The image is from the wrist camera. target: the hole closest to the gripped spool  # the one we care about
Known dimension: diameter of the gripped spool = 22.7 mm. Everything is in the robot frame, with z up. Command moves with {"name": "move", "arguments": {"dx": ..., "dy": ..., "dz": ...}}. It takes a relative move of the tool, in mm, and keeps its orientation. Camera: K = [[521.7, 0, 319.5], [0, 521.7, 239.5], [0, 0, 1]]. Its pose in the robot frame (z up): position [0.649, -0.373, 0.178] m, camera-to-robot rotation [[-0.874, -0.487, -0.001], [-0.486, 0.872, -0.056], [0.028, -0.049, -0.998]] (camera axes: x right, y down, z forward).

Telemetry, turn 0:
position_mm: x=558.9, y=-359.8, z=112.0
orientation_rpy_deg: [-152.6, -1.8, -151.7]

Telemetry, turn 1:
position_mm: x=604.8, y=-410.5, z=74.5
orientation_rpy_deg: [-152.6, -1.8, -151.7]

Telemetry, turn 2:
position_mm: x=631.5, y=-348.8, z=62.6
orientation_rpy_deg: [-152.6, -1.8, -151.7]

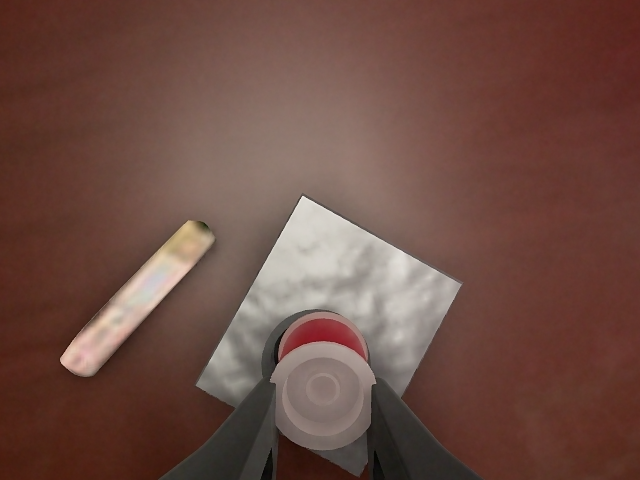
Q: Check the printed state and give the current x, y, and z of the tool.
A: x=631.5, y=-348.8, z=62.6

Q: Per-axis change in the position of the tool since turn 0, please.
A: x=72.6, y=11.0, z=-49.4
